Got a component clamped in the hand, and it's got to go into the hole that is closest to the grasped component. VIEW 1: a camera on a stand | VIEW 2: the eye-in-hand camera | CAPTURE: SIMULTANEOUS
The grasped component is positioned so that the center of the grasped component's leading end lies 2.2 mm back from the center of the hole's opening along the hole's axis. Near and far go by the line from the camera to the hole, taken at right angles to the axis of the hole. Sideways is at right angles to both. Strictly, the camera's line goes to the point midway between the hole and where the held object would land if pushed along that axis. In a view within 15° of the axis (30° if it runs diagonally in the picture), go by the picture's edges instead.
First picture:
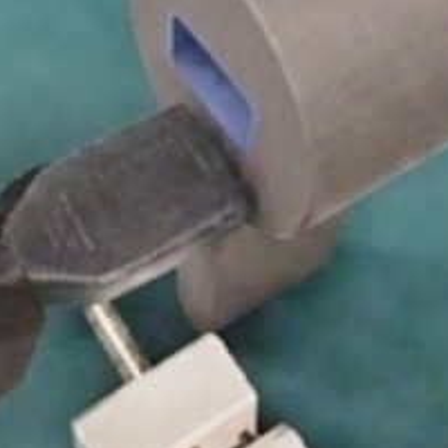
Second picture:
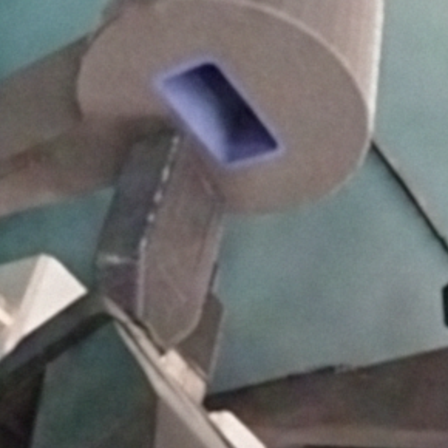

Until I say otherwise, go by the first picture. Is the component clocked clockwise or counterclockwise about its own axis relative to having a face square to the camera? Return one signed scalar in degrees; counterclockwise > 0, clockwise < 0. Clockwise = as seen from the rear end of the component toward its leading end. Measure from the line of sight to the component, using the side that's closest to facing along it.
+19
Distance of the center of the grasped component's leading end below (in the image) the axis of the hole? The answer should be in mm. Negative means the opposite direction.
+9.9
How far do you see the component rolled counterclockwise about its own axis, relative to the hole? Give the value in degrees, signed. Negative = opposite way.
-9
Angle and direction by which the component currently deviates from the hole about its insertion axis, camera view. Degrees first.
9° clockwise
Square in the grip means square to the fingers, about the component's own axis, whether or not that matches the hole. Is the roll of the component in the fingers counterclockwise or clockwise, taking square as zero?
clockwise
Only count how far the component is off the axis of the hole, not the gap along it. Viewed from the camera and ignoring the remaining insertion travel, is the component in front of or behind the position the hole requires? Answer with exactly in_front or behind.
behind
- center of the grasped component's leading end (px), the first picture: [214, 162]
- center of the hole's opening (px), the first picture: [209, 81]
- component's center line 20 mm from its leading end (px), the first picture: [87, 228]
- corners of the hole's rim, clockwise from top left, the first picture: [173, 10], [253, 105], [246, 156], [170, 60]
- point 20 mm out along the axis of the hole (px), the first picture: [82, 143]
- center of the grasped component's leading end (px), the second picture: [182, 168]
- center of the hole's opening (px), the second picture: [219, 115]
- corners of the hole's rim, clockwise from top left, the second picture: [154, 82], [212, 59], [283, 148], [224, 166]
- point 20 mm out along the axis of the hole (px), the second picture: [192, 220]
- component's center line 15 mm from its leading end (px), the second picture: [158, 246]
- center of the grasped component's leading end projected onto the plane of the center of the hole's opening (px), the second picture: [185, 157]
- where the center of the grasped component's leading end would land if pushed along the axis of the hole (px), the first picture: [226, 156]
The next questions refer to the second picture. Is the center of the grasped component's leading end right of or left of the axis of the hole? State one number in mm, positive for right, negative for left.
-3.3
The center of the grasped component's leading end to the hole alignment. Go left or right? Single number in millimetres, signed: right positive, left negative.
+3.3
